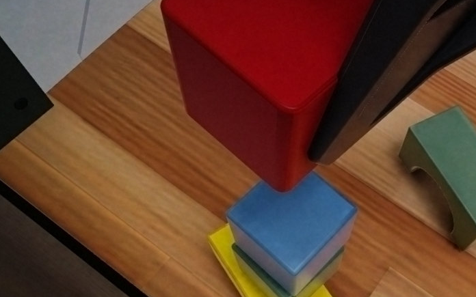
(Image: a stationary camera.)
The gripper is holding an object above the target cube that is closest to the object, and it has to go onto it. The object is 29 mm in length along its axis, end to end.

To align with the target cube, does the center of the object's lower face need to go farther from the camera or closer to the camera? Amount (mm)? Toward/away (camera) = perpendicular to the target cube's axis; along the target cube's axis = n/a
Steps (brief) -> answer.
Bottom at [279, 111], target cube at [292, 210]
Gap along the axis ≈ 48.1 mm
Pushed straight on, it lands at [284, 199]
Its miss has a component of 10.9 px farther from the camera
Scale that way ≈ 3.03 px/mm
Offset = 10.9 / 3.03 = 3.6 mm
Answer: 3.6 mm closer

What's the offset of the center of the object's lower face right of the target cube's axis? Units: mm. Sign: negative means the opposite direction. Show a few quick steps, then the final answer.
Bottom at [279, 111], target cube at [292, 210]
Gap along the axis ≈ 48.1 mm
Pushed straight on, it lands at [284, 199]
Its miss has a component of 8.1 px left
Scale that way ≈ 3.32 px/mm
Offset = 8.1 / 3.32 = 2.4 mm
Answer: -2.4

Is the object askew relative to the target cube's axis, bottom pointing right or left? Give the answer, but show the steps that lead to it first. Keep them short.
Bottom at [279, 111]
20 mm back along its center line: [284, 48]
If it were straight, that would be at [276, 48]
The difference has a component of 7.3 px right
At about 5.66 px/mm, that's 7.3 / 5.66 = 1.3 mm
Its top leans asin(1.3 / 20) = 4° that way, so its bottom points left
Answer: Left

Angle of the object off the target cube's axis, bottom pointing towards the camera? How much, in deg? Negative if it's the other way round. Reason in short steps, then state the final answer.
Bottom at [279, 111]
20 mm back along its center line: [284, 48]
If it were straight, that would be at [276, 48]
The difference has a component of 0.0 px farther from the camera
At about 4.45 px/mm, that's 0.0 / 4.45 = 0.0 mm
Its top leans asin(0.0 / 20) = 0° that way
Answer: 0

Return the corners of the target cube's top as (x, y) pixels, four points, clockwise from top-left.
[223, 212], [290, 150], [359, 207], [295, 276]

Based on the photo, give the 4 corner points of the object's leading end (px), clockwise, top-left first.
[179, 109], [277, 35], [373, 113], [283, 199]

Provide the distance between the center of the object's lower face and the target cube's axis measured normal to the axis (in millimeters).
4.3
